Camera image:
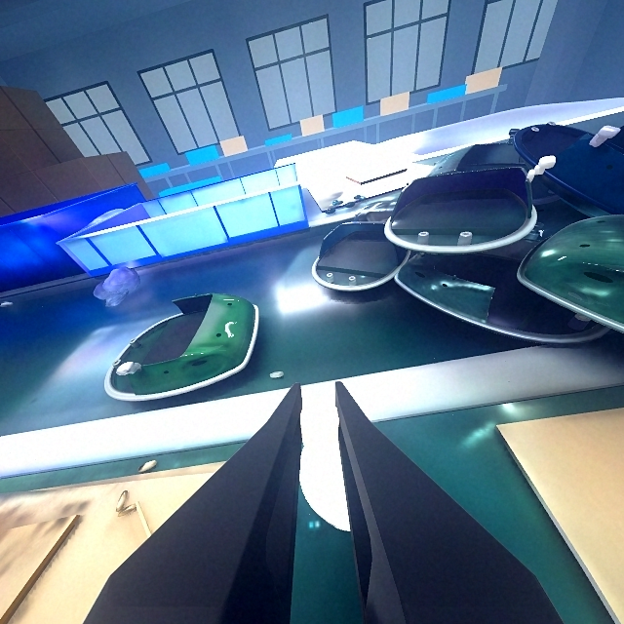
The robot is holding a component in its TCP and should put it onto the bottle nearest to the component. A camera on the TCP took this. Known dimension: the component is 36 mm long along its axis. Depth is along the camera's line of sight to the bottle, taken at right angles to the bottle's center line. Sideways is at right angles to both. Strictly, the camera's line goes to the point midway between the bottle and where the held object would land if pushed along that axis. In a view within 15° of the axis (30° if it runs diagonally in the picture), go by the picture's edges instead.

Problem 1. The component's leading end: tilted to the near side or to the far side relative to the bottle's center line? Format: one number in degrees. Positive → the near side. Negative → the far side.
+3

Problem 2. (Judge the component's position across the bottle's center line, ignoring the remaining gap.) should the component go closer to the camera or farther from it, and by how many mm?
closer to the camera, 6.2 mm

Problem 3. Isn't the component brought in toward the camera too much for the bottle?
No

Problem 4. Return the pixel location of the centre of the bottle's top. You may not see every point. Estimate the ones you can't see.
x=334, y=449

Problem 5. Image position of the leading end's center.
x=320, y=436

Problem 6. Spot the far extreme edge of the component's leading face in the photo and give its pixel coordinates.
x=313, y=420

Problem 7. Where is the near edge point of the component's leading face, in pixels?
x=328, y=455

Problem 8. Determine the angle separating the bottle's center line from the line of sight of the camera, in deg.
18

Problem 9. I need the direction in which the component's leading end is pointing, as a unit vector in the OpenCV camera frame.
[0.07, 0.82, 0.57]

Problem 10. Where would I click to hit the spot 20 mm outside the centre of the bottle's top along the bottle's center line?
x=327, y=433

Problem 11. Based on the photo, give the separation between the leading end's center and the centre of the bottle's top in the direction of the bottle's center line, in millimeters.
4.2

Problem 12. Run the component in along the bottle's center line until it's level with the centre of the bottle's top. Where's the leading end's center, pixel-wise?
x=322, y=439

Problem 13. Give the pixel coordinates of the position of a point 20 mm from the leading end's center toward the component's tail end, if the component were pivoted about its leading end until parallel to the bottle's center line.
x=312, y=418

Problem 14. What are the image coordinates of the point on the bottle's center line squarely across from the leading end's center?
x=332, y=446
